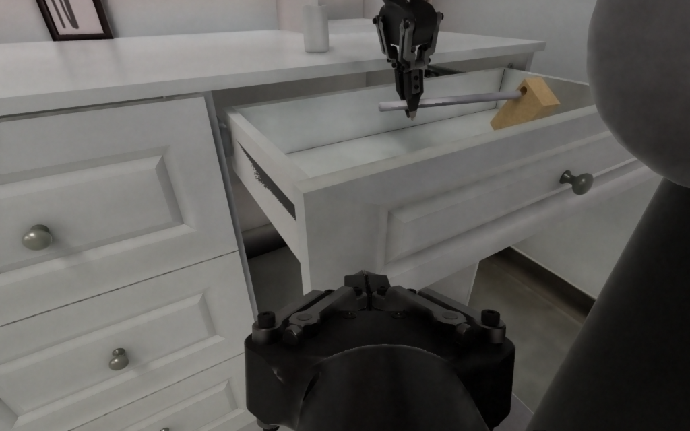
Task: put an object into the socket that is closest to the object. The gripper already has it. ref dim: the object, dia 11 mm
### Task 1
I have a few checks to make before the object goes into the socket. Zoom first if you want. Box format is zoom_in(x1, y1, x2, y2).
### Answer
zoom_in(460, 50, 560, 150)
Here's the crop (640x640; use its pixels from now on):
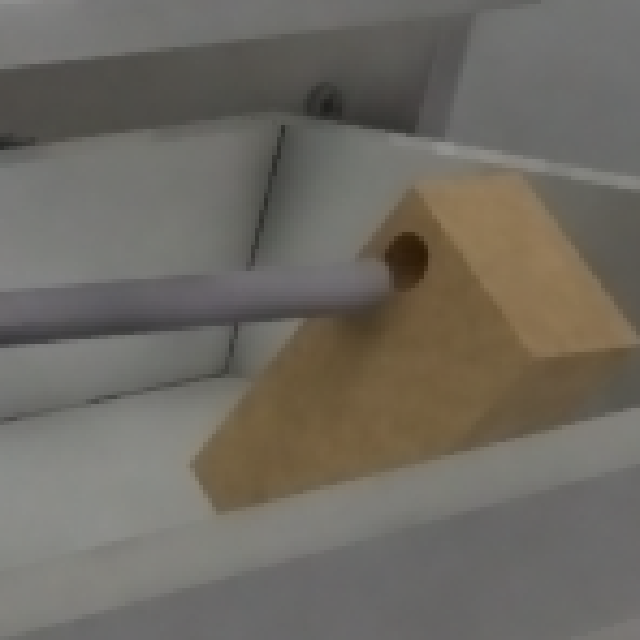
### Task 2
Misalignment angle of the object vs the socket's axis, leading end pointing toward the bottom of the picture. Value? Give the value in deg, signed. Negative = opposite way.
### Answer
1
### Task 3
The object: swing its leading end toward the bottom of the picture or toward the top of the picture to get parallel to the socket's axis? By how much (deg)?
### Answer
1° up
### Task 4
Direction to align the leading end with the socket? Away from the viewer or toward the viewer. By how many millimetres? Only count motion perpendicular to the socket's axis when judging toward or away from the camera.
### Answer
2 mm toward
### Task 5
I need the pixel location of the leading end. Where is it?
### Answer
(376, 285)
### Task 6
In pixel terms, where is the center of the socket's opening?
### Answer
(405, 261)
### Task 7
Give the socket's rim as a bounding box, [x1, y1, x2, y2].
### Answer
[382, 232, 428, 291]
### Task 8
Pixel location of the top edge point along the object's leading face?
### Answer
(377, 259)
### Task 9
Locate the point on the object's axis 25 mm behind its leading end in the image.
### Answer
(284, 293)
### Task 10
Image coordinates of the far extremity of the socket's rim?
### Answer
(382, 264)
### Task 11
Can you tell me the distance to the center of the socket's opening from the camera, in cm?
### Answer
56.8 cm
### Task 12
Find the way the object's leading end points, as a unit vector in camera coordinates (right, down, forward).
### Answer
[0.94, -0.18, 0.29]
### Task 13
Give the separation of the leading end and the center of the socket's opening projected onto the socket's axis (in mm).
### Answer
6
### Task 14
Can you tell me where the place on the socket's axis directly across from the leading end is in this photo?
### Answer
(382, 264)
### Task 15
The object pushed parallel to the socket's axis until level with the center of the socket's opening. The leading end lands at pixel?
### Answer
(398, 282)
